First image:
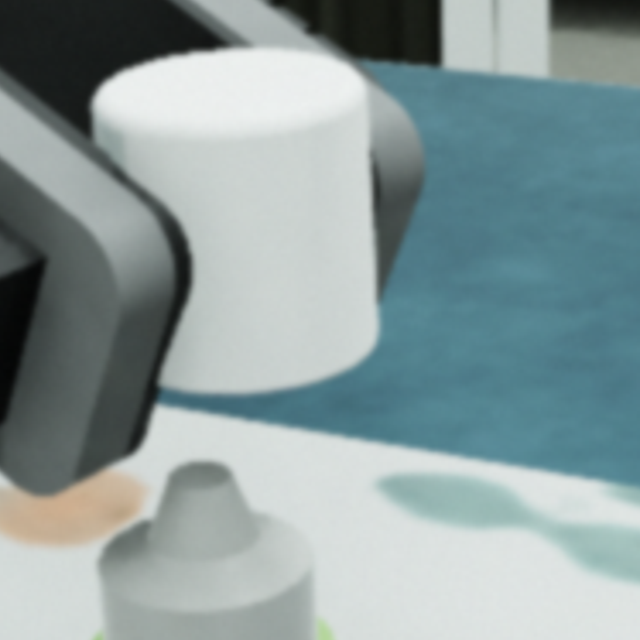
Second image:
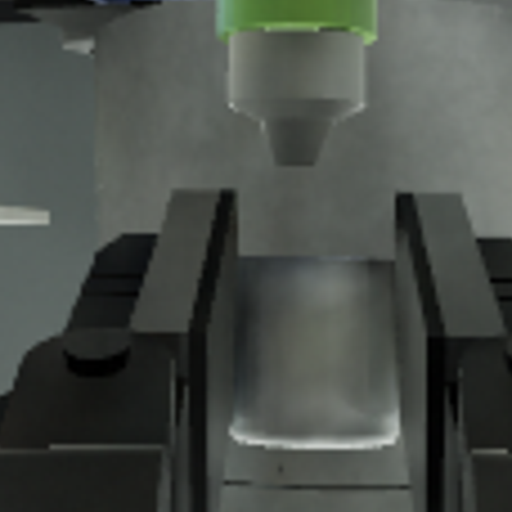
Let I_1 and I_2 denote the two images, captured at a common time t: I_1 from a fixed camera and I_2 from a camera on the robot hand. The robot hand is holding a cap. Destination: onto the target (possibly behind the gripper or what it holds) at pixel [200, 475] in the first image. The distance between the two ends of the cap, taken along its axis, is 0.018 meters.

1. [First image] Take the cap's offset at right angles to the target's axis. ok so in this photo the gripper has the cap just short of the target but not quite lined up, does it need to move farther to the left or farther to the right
farther to the left
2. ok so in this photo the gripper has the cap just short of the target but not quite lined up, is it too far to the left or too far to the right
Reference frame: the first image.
too far to the right
